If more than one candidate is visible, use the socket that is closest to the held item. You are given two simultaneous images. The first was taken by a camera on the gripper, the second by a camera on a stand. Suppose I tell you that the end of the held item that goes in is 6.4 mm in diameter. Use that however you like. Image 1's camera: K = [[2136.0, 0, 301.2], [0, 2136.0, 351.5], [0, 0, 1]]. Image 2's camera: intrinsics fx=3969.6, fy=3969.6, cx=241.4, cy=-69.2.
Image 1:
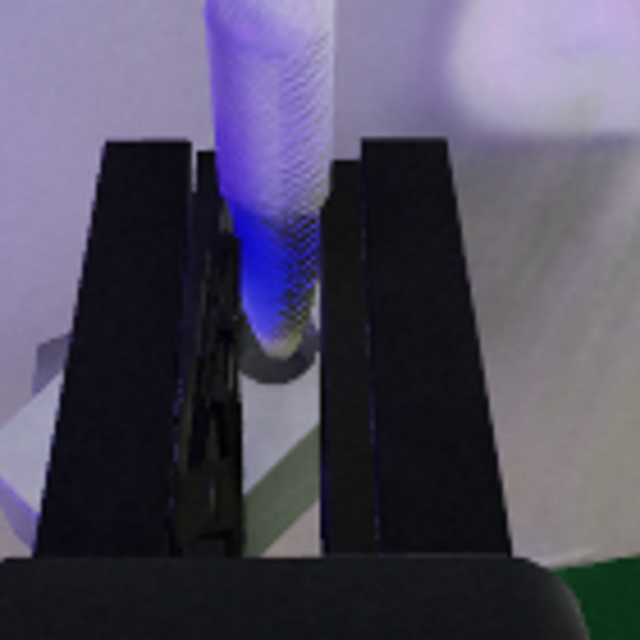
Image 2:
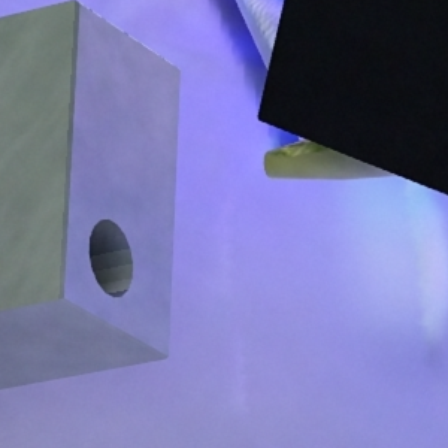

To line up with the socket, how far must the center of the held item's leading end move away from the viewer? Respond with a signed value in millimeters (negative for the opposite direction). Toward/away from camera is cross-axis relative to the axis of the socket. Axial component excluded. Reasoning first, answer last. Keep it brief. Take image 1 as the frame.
Image 1: leading end at [279, 343], socket at [273, 341]
Image 2: leading end at [266, 165], socket at [111, 258]
Let g be the gap along the axis, d the offset away from image 1's camera, and s the offset to the right in image 1
s ≈ 0.6 mm
In image 1 it looks -0.1 mm out along the axis: 0.28 g + 0.96 d = -0.1
In image 2 it looks 18.9 mm out along the axis: 0.85 g + 0.17 d - 0.5 s = 18.9
Solving: g = 24.0 mm, d = -7.1 mm
Final answer: +7.1

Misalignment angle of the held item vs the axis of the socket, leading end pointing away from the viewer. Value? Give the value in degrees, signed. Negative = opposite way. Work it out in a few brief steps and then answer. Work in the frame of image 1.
Leading end at [279, 343]
50 mm back along its center line: [274, 82]
If it were straight, that would be at [286, 128]
The difference has a component of 46.6 px away from the viewer
At about 14.16 px/mm, that's 46.6 / 14.16 = 3.3 mm
Its tail end leans asin(3.3 / 50) = 4° that way, so its leading end points toward the viewer
Final answer: -4

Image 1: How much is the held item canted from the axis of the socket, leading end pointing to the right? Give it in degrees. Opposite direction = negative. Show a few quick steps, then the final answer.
Leading end at [279, 343]
50 mm back along its center line: [274, 82]
If it were straight, that would be at [286, 128]
The difference has a component of 13.7 px to the left
At about 15.25 px/mm, that's 13.7 / 15.25 = 0.9 mm
Its tail end leans asin(0.9 / 50) = 1° that way, so its leading end points to the right
Final answer: +1
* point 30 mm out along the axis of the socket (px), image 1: [275, 243]
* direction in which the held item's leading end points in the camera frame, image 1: [0.00, 0.34, 0.94]
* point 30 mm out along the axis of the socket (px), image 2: [336, 213]
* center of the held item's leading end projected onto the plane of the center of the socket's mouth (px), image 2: [87, 203]
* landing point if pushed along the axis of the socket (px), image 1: [277, 411]
